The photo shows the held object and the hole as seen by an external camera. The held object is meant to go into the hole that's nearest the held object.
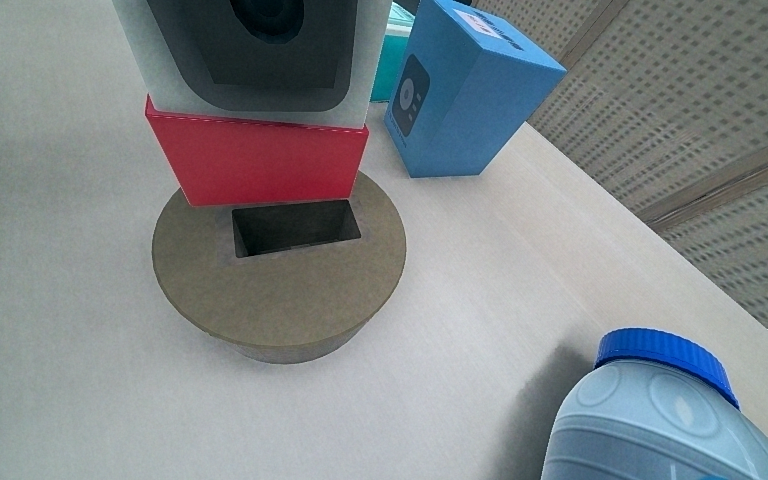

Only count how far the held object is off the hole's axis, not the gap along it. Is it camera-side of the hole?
No.
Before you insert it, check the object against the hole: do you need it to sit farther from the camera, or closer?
Closer
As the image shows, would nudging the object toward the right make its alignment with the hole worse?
No
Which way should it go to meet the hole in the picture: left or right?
Right
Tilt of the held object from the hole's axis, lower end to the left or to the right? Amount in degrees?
2.5° left
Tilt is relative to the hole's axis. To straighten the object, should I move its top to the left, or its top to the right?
Top to the left
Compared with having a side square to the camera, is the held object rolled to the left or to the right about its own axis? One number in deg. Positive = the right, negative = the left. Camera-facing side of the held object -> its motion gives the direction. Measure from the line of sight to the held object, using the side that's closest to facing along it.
6.1
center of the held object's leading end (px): [276, 178]
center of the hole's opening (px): [300, 224]
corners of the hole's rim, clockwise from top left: [231, 209], [347, 199], [362, 237], [235, 258]
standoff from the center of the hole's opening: 17.1 mm
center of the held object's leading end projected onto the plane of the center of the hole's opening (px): [280, 215]
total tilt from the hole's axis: 2.6°
